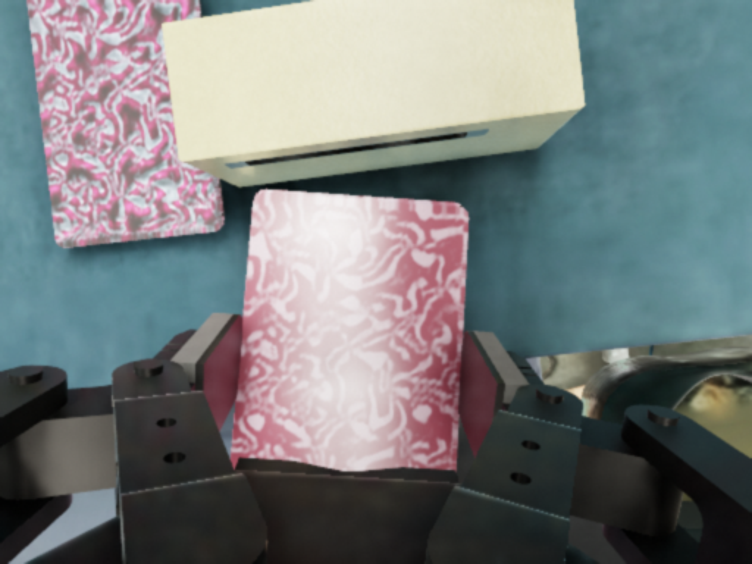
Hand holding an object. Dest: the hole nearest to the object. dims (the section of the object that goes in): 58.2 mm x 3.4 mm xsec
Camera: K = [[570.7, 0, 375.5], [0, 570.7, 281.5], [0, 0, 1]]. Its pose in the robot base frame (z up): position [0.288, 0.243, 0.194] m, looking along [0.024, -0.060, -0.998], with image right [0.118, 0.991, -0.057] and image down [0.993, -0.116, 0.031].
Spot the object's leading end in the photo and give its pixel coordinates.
(361, 194)

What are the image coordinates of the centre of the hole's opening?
(355, 149)

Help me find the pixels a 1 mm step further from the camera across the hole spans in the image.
0.8

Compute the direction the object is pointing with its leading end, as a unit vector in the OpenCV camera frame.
[0.06, -0.99, 0.10]

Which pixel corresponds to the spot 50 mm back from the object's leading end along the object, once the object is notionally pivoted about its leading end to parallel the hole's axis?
(383, 376)

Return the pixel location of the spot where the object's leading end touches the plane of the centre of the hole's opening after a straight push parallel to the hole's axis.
(356, 147)

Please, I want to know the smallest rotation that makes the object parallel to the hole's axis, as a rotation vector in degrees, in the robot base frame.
[0, 8, 10]

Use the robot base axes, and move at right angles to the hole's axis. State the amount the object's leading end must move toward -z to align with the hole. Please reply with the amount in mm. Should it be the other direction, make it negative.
+2

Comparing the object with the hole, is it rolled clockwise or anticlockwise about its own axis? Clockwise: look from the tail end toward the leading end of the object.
clockwise

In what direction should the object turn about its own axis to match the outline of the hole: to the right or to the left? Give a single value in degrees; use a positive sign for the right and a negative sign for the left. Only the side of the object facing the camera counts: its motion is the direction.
-6

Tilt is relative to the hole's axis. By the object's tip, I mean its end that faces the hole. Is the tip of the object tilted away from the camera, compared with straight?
Yes

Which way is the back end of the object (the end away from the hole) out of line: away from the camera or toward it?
Toward it

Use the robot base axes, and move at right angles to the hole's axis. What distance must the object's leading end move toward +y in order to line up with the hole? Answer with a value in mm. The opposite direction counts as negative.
0

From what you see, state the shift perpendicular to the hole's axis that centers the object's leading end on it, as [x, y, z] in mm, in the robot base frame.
[0.0, -0.3, -2.2]

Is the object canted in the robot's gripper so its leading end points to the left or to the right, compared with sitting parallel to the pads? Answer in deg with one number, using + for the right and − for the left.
0

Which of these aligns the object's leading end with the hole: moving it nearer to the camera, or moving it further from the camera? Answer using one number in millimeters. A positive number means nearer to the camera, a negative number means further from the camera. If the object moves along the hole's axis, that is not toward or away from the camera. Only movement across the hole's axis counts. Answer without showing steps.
-2
